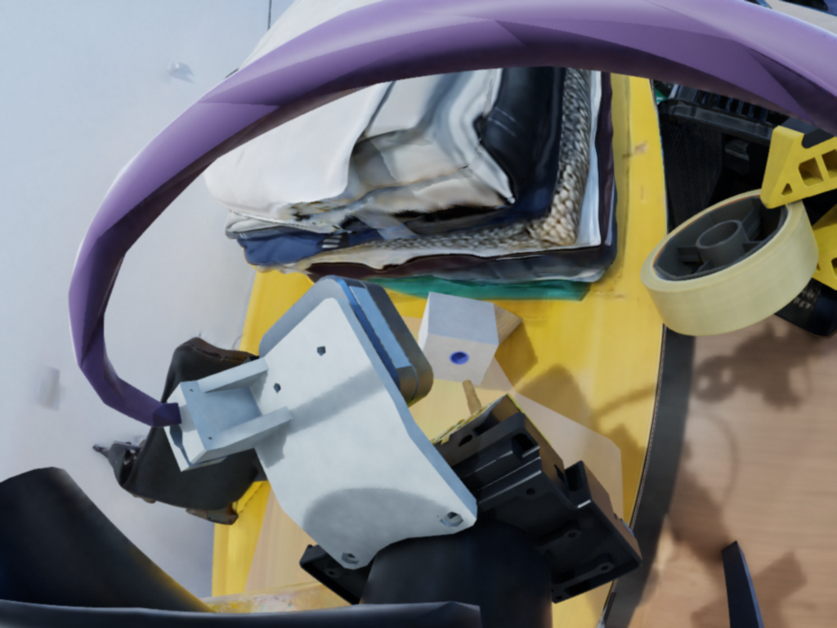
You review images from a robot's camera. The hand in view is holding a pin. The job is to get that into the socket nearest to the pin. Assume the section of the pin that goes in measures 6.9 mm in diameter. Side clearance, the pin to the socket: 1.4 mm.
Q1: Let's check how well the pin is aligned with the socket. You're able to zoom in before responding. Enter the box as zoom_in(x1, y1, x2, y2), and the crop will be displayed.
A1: zoom_in(420, 320, 530, 430)
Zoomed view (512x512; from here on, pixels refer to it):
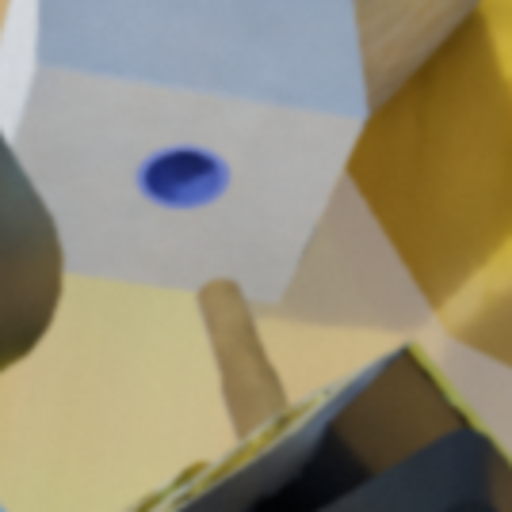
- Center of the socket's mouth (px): (183, 177)
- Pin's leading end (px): (216, 289)
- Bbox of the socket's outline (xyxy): [145, 151, 220, 202]
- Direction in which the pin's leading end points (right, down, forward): [-0.19, -0.66, 0.73]
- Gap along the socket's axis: 2.08 cm
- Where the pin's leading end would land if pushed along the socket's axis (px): (211, 164)
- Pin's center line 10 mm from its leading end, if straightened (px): (219, 355)

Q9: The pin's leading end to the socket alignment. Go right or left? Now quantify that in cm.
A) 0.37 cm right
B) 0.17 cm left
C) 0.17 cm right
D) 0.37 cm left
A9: D

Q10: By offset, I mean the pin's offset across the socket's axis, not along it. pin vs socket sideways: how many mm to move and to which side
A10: 3.7 mm, left

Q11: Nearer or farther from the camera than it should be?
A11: nearer

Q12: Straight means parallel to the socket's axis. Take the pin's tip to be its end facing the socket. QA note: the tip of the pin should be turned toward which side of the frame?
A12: Right
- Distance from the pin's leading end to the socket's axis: 0.43 cm
